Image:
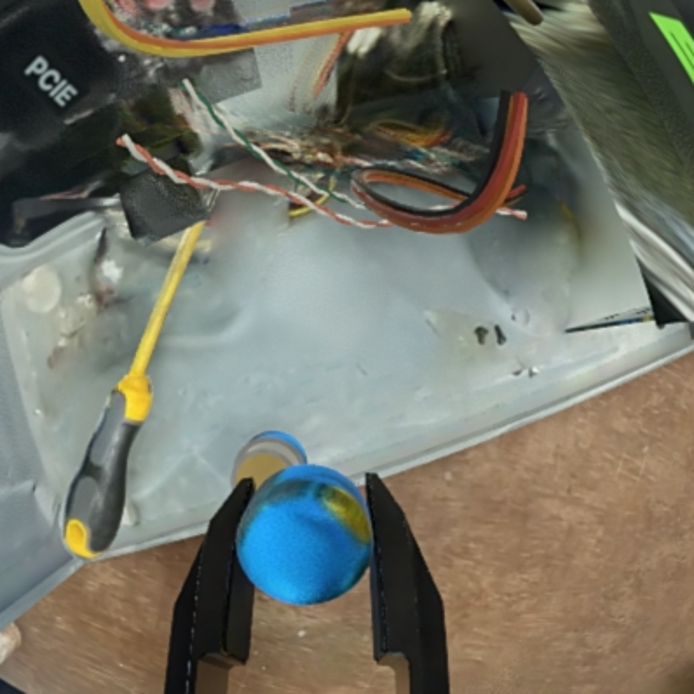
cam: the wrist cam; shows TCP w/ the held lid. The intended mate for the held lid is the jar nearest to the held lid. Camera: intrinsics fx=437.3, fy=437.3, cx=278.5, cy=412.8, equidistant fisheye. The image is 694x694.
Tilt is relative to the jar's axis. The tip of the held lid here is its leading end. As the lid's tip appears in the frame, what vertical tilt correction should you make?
Tip tilted down

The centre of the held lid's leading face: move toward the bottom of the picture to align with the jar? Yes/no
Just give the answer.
yes

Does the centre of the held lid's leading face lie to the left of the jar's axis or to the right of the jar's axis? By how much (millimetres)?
right, 18.5 mm

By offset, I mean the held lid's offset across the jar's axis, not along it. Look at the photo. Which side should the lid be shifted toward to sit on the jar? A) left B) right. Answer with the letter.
A
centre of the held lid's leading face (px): [308, 521]
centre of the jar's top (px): [264, 482]
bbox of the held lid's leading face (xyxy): [248, 463, 368, 573]
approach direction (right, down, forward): [0.09, -0.09, 0.99]
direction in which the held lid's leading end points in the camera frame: [0.12, -0.15, 0.98]

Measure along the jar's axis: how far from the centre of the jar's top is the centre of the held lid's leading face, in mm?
Unclear at this size: probably 37 to 55 mm. A closer look would settle it.
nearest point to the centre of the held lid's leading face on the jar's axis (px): [241, 526]
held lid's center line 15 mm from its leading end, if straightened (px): [306, 541]
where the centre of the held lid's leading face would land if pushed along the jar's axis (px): [311, 478]
